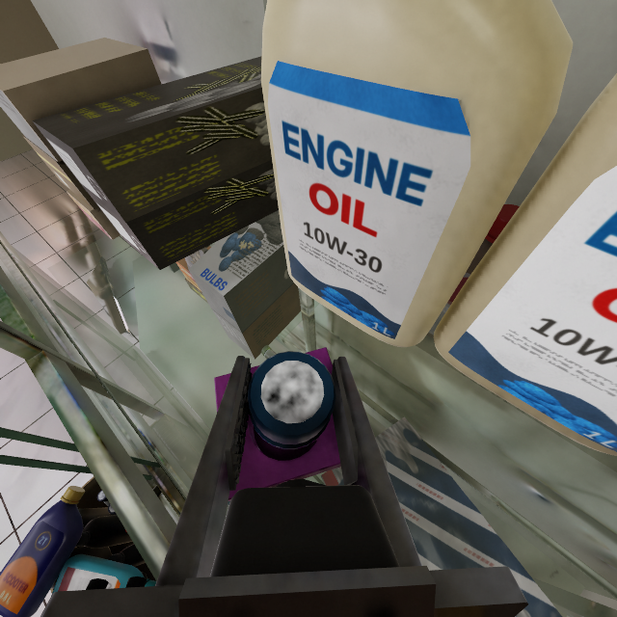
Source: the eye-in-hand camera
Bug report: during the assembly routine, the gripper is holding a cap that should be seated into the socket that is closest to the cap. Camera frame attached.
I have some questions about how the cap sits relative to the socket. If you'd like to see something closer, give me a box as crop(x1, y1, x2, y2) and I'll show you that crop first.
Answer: crop(220, 340, 400, 520)
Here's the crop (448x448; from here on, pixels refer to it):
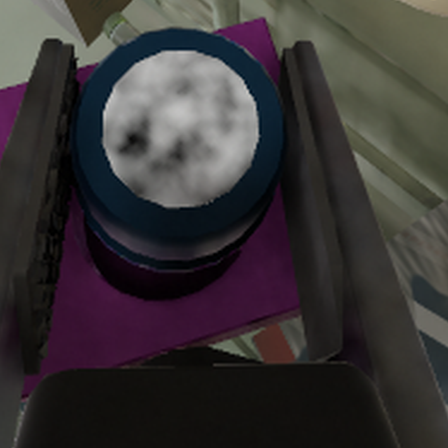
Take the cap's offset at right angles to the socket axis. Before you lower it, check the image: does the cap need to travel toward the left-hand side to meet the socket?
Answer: Yes
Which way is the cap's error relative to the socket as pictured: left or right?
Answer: Right
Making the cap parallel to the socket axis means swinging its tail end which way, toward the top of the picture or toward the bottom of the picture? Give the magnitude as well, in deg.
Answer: up, 1 deg
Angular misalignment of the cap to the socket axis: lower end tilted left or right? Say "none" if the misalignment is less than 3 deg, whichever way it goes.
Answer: left
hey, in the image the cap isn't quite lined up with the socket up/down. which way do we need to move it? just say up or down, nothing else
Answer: down
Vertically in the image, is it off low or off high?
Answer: High
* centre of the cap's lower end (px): (176, 160)
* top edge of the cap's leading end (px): (179, 63)
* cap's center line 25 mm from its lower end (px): (181, 124)
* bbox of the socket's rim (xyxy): [69, 102, 257, 300]
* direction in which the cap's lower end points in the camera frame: [-0.09, 0.54, 0.83]
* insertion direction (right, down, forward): [0.05, 0.57, 0.82]
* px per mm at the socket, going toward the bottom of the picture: 4.5
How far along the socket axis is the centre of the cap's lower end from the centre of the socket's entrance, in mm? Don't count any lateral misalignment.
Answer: Hard to tell from nearly end-on: about 19 to 37 mm. A look from the side would help.
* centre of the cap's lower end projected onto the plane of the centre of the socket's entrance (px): (186, 187)
